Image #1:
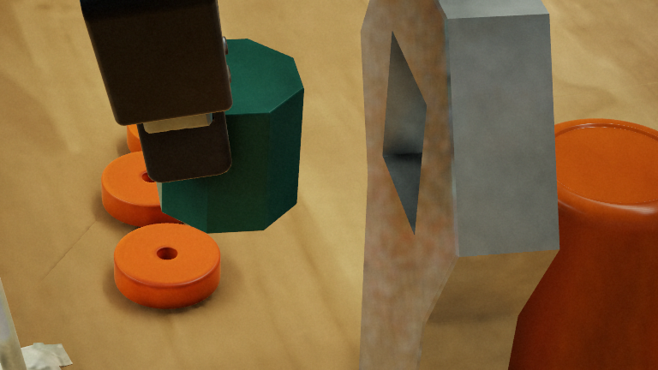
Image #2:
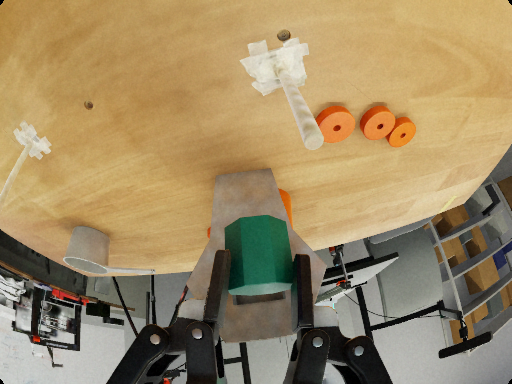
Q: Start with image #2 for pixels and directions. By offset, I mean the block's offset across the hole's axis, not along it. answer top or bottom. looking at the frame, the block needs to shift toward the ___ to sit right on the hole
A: bottom

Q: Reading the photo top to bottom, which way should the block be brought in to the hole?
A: Toward the bottom

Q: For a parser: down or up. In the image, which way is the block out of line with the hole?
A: up

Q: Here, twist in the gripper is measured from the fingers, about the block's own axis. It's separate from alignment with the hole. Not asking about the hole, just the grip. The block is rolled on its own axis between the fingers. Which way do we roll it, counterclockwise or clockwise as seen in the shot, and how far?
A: Clockwise, 8.6°

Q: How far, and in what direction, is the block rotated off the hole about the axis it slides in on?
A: 2.1 degrees clockwise

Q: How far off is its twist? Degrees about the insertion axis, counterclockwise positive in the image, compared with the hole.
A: -2.1

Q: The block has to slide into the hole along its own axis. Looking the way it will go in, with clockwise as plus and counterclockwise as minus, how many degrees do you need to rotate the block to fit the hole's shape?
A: -2.1°

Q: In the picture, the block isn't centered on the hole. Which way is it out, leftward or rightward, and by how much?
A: Rightward, 4 mm

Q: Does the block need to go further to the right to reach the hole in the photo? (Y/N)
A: N
